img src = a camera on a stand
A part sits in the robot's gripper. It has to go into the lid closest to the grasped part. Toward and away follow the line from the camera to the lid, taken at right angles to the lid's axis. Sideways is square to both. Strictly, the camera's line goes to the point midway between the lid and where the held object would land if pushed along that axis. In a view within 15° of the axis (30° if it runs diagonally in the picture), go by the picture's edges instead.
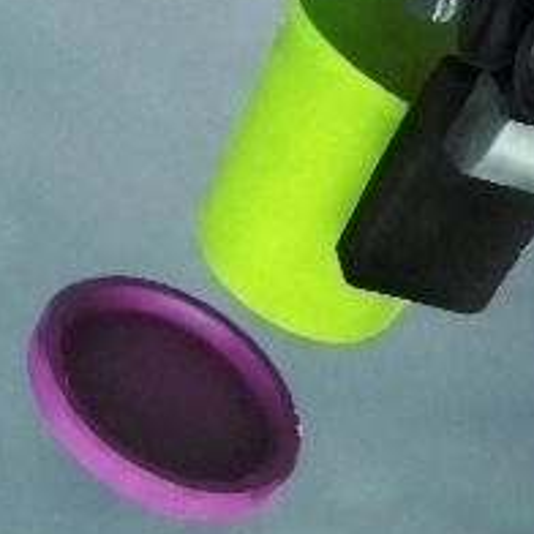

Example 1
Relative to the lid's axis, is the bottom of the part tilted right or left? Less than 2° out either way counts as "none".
none

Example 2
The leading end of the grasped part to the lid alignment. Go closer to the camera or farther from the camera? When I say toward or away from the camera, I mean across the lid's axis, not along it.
closer

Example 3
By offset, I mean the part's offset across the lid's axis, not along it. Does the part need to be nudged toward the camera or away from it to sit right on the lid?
Toward it

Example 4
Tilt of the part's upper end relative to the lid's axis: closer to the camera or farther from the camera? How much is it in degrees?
1° farther
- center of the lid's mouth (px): (172, 378)
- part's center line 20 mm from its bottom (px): (347, 170)
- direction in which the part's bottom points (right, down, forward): [-0.38, 0.76, 0.53]
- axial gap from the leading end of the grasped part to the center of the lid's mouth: 26 mm
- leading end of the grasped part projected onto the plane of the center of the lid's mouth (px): (224, 373)
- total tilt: 2°
